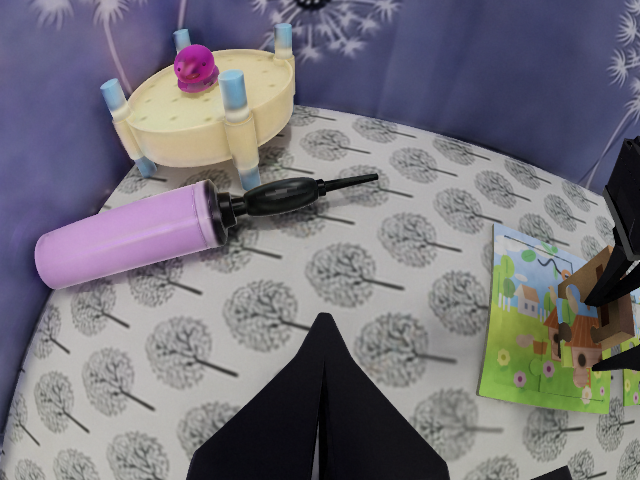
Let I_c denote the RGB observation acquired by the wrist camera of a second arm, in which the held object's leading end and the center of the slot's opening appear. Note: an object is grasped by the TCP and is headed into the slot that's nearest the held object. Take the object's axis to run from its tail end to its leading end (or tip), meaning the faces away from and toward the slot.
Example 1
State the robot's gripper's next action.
Swing the object's tail end 5° toward the top of the picture and 7° further from the camera, pivoting on its leading end. Shift the object 26.5 mm toward the top of the picture and 17.9 mm further from the camera. Then guide it straight in.
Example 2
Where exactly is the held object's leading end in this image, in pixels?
[599, 335]
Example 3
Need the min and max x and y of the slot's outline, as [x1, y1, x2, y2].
[595, 263, 609, 327]
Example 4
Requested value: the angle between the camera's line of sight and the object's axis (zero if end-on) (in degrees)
37
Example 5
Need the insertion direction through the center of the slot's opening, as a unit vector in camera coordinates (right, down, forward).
[0.93, 0.32, -0.18]
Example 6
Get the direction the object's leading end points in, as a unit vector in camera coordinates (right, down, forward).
[0.97, 0.23, -0.07]
